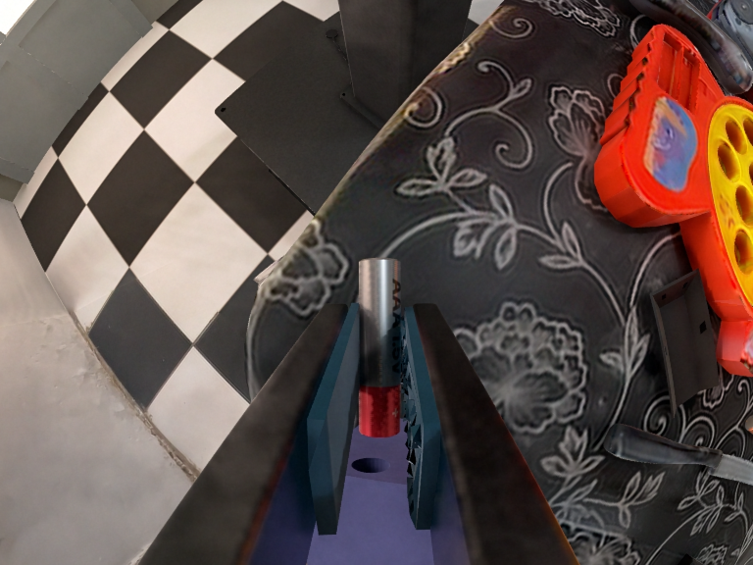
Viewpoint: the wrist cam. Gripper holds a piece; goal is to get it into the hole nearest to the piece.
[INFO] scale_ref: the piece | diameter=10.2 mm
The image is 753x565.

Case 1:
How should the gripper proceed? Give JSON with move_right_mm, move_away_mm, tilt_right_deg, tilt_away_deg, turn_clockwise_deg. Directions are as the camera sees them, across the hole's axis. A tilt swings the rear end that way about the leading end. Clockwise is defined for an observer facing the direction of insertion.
{"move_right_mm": -2.3, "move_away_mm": 9.0, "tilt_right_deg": 1, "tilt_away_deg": 0, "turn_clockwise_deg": 0}
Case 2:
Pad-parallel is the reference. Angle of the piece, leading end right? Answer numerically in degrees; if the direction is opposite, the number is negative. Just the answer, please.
0
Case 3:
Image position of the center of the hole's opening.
x=370, y=465
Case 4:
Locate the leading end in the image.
x=379, y=435
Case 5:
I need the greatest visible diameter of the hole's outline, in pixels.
39
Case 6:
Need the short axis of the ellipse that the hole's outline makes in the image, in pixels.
15
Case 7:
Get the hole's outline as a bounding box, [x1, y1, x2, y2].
[351, 457, 390, 472]
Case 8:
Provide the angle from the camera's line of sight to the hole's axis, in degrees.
66
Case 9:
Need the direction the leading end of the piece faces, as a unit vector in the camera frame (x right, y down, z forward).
[0.00, 1.00, -0.07]
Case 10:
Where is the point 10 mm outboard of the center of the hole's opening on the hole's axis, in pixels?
x=371, y=432
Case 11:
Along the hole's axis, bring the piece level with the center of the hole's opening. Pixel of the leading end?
x=379, y=478
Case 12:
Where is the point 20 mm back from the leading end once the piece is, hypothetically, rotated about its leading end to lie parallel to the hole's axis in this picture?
x=380, y=358
